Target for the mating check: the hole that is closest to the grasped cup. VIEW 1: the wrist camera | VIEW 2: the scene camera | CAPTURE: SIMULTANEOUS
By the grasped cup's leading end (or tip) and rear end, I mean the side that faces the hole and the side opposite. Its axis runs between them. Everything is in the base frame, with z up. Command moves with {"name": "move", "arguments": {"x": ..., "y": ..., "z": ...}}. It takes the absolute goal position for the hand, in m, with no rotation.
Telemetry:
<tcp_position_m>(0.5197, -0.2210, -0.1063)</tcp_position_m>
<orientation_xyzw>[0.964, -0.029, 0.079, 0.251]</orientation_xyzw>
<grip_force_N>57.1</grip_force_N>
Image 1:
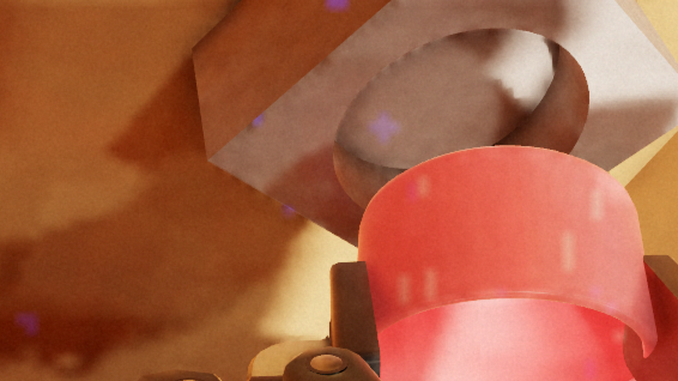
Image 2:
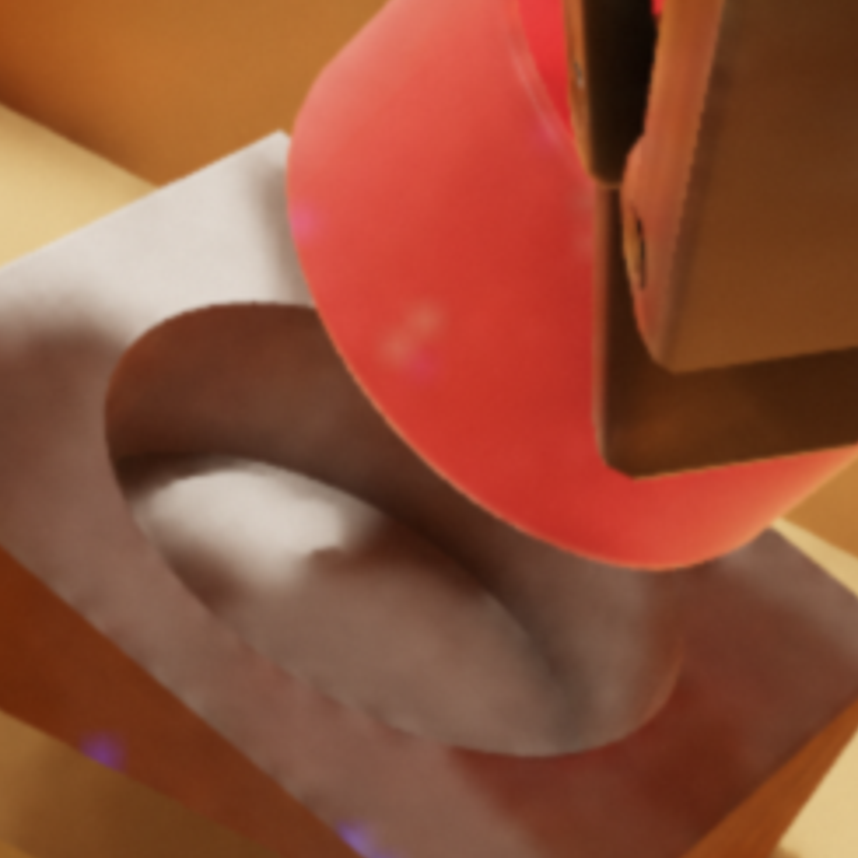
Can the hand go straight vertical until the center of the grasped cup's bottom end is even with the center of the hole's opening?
{"name": "move", "arguments": {"x": 0.5197, "y": -0.2210, "z": -0.1304}}
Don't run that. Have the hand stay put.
{"name": "move", "arguments": {"x": 0.5197, "y": -0.2210, "z": -0.1063}}
